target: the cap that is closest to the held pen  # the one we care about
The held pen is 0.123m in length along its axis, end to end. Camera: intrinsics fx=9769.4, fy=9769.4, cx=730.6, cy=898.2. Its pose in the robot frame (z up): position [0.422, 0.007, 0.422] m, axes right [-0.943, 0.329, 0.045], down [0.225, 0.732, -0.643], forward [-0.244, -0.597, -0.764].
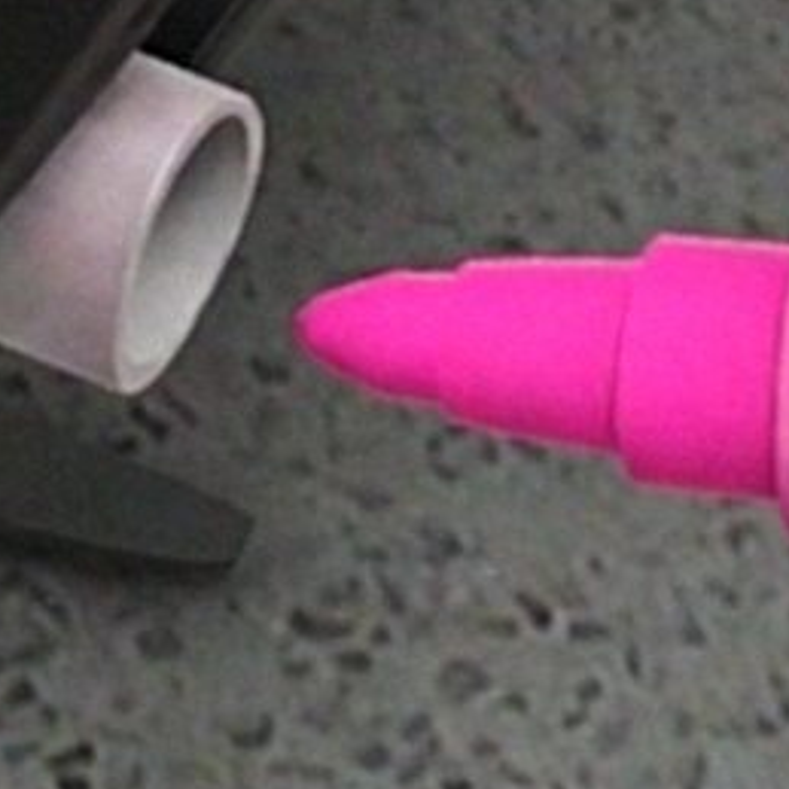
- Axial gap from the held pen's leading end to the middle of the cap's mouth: 6.1 mm
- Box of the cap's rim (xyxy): [126, 113, 248, 363]
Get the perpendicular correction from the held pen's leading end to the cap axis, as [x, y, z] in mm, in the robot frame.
[-0.4, -0.2, 2.3]
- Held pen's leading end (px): (298, 326)
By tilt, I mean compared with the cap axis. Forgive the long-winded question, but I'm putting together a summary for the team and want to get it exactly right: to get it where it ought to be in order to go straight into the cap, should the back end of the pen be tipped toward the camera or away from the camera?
Away
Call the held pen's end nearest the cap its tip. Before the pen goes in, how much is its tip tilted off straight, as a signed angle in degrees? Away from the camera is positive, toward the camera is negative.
+2°
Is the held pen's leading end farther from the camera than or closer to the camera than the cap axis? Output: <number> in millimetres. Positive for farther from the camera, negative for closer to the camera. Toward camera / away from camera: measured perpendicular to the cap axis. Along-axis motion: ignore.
+1.5
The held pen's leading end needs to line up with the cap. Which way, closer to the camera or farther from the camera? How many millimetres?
1.5 mm closer
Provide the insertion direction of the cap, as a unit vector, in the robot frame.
[0.71, -0.70, 0.04]
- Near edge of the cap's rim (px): (151, 223)
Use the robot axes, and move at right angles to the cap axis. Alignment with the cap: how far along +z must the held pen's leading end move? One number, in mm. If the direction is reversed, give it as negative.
+2.3
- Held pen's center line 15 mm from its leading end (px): (607, 356)
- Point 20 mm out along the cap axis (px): (572, 396)
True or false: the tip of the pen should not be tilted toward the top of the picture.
False
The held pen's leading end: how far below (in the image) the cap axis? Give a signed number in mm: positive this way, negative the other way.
+1.8
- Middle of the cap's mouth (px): (187, 238)
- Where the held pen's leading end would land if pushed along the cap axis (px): (182, 277)
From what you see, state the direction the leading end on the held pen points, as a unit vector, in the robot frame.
[0.82, -0.55, -0.16]
